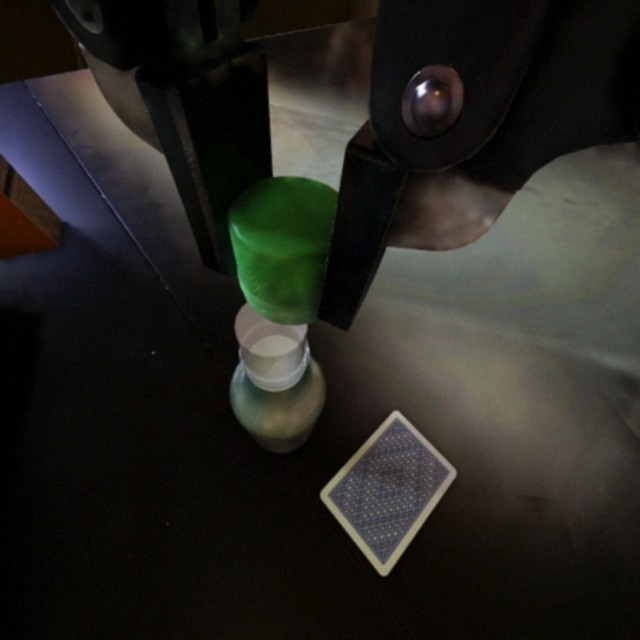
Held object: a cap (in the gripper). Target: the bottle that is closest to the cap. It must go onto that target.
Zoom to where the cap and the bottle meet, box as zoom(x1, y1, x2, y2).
zoom(140, 200, 390, 450)
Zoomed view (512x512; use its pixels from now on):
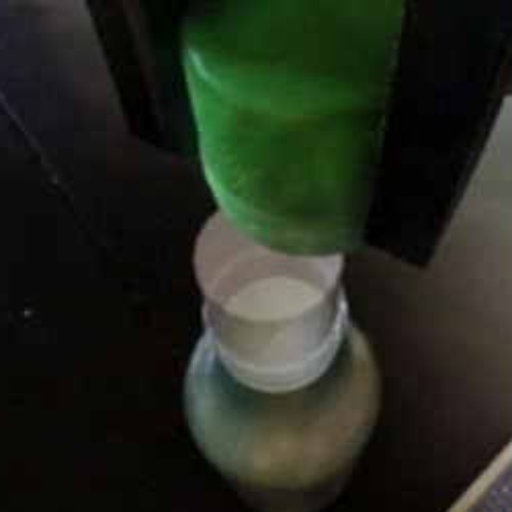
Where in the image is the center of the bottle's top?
[270, 252]
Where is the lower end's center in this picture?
[312, 173]
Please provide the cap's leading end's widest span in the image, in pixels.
198 px
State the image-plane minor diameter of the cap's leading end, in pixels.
155 px
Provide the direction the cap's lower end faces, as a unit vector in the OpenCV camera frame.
[-0.09, 0.53, 0.84]
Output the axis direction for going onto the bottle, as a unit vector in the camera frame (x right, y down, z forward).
[-0.10, 0.48, 0.87]
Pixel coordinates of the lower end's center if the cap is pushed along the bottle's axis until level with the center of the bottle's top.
[311, 224]
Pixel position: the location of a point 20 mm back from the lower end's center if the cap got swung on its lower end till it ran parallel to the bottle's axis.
[315, 52]
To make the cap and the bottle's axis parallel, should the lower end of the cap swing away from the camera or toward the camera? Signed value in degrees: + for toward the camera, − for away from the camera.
-3
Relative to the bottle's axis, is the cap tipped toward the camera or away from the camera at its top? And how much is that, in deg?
Away, 3 degrees
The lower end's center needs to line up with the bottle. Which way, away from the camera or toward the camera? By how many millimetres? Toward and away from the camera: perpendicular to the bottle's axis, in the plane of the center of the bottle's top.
Toward, 4.4 mm
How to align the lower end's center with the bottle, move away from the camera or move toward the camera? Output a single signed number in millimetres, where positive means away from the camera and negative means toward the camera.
-4.4
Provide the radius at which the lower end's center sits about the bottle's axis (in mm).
7.5 mm
